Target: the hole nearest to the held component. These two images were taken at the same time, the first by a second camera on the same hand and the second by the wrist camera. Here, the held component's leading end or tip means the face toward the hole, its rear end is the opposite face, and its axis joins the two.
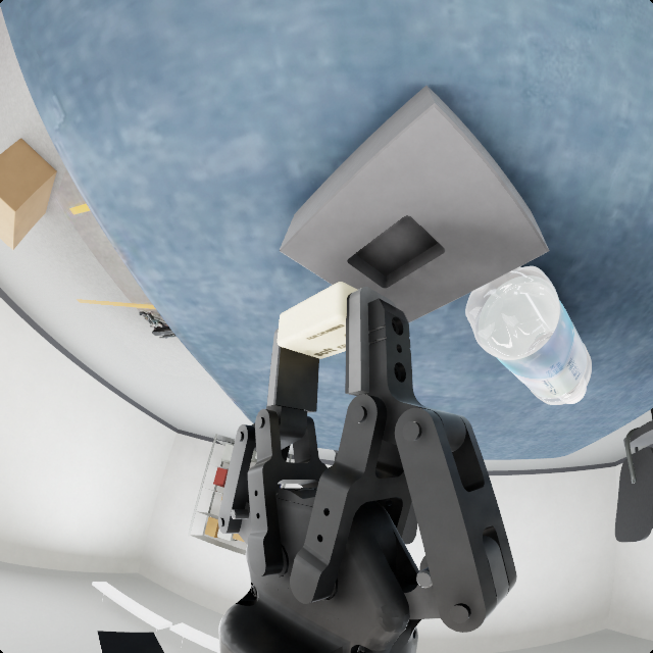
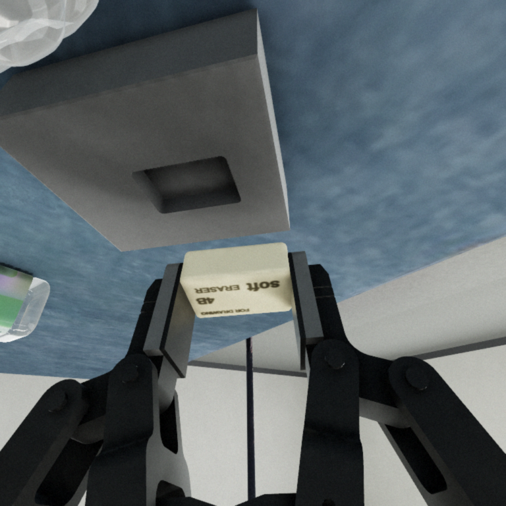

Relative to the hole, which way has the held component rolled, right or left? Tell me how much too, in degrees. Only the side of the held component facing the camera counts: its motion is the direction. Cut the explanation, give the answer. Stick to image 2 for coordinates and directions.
5.4° right

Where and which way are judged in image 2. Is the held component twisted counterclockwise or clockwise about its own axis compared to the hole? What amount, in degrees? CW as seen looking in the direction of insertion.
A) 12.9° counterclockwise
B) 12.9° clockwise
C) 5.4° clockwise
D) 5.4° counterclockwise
C

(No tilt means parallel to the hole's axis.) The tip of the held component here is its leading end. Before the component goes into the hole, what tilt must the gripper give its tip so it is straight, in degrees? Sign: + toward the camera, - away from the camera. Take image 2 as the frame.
+13.0°

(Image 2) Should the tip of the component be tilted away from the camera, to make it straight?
No

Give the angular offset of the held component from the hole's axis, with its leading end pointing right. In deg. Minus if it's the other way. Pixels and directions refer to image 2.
1.4

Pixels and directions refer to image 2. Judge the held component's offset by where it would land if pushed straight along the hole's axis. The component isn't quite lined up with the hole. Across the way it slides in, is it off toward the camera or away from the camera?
away

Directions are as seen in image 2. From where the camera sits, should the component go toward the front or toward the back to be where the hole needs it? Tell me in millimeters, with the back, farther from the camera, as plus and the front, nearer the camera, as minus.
-8.7 mm
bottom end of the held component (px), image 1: (330, 307)
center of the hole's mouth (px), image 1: (395, 255)
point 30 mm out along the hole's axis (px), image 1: (392, 304)
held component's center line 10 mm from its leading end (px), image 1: (329, 329)
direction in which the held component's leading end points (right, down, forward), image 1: [0.04, -0.91, 0.40]
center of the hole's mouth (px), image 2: (188, 188)
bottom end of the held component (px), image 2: (239, 266)
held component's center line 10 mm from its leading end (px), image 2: (239, 285)
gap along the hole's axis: 32.4 mm
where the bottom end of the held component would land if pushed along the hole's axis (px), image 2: (241, 207)
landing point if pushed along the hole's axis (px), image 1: (341, 256)

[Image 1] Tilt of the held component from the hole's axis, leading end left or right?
left

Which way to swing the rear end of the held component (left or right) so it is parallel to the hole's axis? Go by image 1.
left
